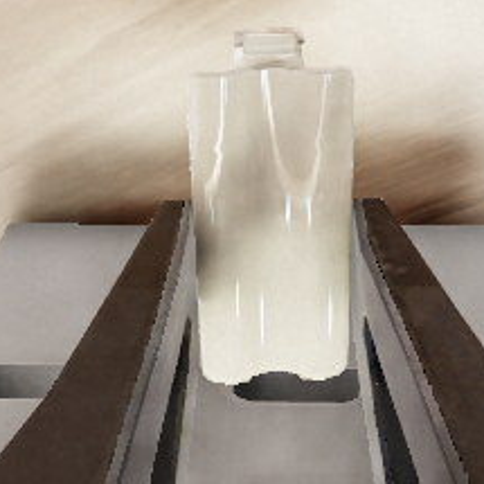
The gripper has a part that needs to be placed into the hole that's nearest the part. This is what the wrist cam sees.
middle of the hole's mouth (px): [296, 384]
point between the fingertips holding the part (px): [272, 236]
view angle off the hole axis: 36°
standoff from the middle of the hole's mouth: 24.2 mm
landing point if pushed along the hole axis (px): [275, 481]
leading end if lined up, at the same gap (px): [297, 289]

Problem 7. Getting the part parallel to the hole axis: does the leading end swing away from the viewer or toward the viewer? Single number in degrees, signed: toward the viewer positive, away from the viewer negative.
-1

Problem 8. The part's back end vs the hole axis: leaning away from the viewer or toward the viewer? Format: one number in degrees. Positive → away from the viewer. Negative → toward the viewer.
1

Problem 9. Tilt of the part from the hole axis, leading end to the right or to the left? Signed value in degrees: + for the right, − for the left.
0

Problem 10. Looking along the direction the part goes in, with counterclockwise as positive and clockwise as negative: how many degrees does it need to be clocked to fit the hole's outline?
-4°

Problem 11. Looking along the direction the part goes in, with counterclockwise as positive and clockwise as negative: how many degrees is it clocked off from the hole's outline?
4°

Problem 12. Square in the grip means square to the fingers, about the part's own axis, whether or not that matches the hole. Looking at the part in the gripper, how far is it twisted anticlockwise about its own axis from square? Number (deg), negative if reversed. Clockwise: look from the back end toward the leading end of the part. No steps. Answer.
3

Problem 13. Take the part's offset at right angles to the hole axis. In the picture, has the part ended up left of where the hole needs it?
Yes

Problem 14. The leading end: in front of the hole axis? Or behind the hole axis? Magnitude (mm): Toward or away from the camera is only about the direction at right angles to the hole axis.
in front, 16.6 mm

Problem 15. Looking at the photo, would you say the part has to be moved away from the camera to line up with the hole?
Yes

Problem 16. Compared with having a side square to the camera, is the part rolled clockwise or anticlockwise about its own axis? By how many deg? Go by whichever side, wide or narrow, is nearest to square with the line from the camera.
anticlockwise, 4°
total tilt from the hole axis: 1°
